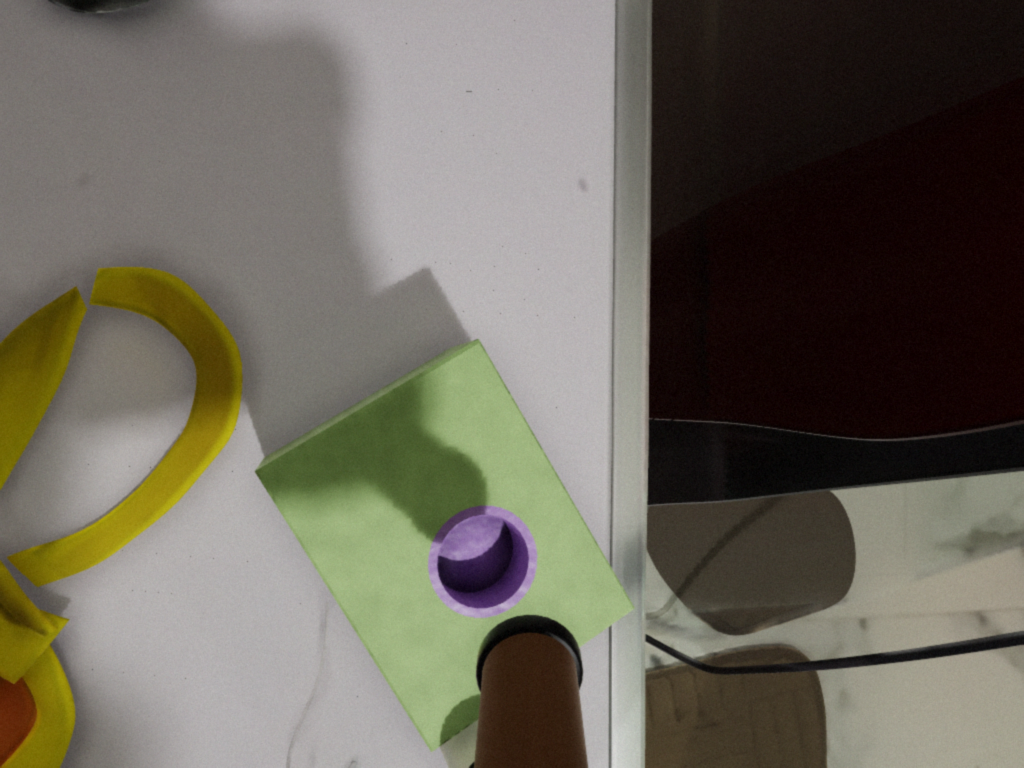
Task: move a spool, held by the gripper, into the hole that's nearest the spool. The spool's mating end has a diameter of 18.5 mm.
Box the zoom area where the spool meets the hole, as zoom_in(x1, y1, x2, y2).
zoom_in(340, 318, 790, 768)
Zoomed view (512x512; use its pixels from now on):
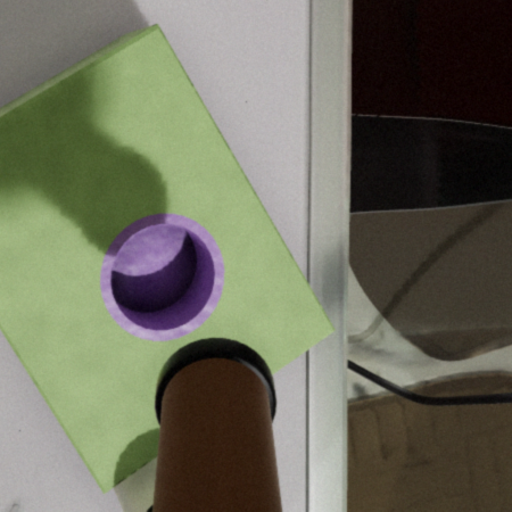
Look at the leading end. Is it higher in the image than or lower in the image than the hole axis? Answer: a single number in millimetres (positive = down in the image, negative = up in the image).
9
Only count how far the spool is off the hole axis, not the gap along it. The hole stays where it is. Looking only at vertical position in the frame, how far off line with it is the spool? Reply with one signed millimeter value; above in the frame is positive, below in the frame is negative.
-9 mm
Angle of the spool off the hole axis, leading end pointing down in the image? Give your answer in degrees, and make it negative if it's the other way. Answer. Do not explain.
-14
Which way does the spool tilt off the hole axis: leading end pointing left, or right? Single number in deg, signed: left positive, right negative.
-13
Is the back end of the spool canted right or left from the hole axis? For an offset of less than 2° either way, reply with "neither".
Left
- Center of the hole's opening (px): [163, 277]
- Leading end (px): [215, 389]
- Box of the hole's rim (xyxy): [111, 223, 214, 330]
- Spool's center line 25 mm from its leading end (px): [219, 496]
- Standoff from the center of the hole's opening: 42 mm
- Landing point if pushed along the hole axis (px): [160, 322]
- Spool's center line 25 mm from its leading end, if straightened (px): [265, 451]
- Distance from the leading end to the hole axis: 9 mm
